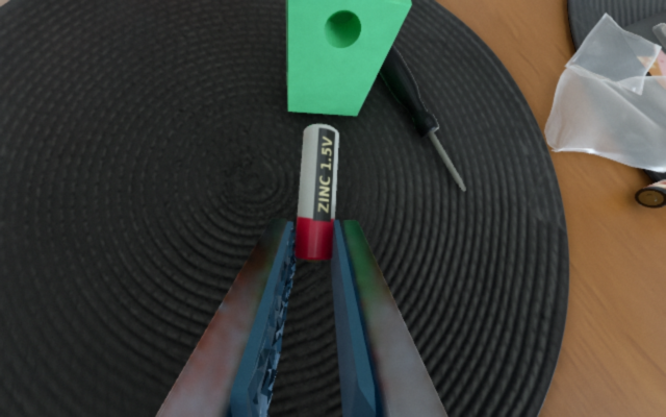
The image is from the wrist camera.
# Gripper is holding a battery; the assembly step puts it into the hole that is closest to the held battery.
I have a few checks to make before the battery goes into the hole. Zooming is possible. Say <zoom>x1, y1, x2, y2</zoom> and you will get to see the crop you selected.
<zoom>130, 0, 480, 350</zoom>
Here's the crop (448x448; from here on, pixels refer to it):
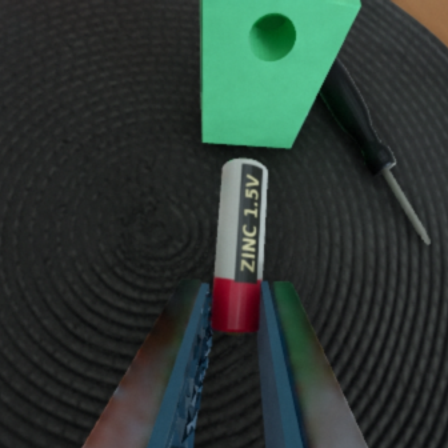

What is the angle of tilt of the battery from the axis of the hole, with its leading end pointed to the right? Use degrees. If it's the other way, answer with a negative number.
+6.7

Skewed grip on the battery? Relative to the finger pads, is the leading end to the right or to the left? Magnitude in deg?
Right, 1.9°

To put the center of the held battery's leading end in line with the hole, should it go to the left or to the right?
Right

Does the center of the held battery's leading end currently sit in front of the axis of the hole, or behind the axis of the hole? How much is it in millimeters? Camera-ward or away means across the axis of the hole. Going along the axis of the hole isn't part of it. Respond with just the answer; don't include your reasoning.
Behind, 7.7 mm

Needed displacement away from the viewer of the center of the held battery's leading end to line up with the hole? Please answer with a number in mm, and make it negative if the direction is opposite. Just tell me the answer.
-7.7

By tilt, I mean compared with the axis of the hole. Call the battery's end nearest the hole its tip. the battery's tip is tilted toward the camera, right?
yes

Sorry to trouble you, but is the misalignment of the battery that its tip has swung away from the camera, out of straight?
No
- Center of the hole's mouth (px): (272, 39)
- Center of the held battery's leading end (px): (245, 168)
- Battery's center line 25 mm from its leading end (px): (240, 246)
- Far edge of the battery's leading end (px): (247, 179)
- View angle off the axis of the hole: 39.7°
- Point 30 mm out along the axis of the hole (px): (279, 124)
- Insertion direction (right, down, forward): [-0.06, -0.98, 0.19]
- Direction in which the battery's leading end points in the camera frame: [0.05, -0.99, 0.16]
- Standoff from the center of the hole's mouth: 38.1 mm
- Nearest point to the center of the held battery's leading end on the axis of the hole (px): (282, 150)
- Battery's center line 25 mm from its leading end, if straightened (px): (249, 245)
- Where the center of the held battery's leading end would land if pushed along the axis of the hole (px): (239, 65)
